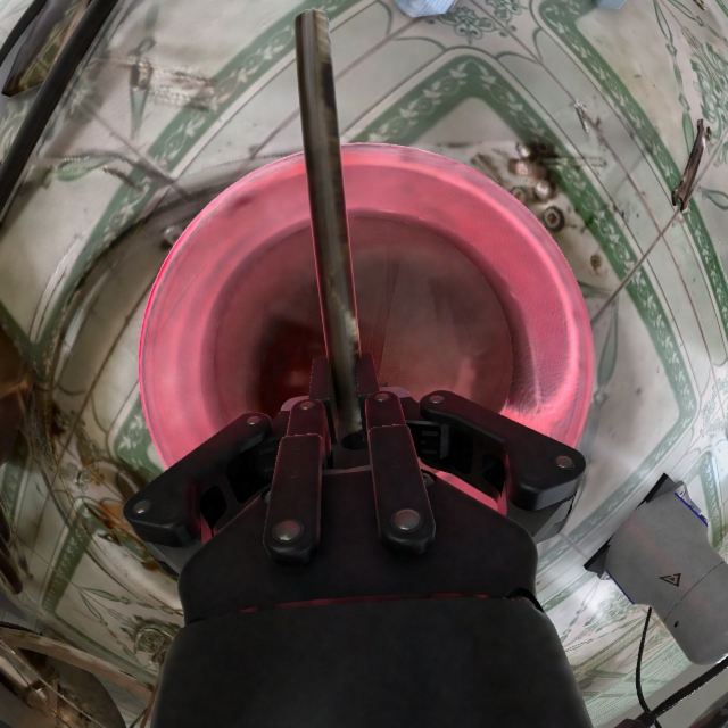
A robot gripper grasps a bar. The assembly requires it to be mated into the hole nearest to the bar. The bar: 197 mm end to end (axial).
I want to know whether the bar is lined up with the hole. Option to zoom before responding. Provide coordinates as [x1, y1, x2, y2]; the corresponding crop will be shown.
[250, 310, 430, 490]
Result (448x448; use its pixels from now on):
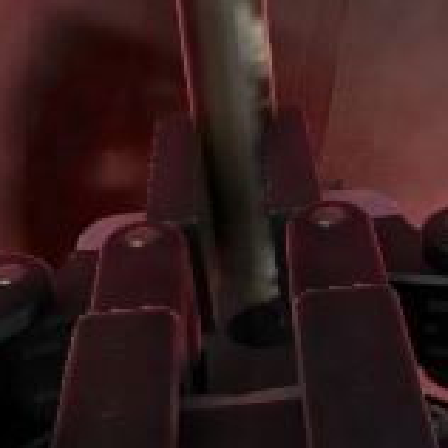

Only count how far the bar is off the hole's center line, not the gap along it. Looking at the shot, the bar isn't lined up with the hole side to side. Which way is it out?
Left

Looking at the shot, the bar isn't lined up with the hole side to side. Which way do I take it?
Right

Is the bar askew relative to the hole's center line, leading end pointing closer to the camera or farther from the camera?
farther

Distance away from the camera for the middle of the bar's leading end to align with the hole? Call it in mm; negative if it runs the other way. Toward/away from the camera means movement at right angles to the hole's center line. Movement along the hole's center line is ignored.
-2

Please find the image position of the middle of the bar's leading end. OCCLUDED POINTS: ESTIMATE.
[255, 295]

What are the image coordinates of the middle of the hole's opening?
[267, 326]

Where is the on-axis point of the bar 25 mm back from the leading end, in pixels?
[241, 179]

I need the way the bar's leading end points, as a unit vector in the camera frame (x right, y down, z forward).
[0.09, 0.93, 0.37]

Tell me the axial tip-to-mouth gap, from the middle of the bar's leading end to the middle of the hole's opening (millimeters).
6

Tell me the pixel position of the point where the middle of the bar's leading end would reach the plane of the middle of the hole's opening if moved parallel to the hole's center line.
[258, 322]

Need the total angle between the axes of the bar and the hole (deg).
4
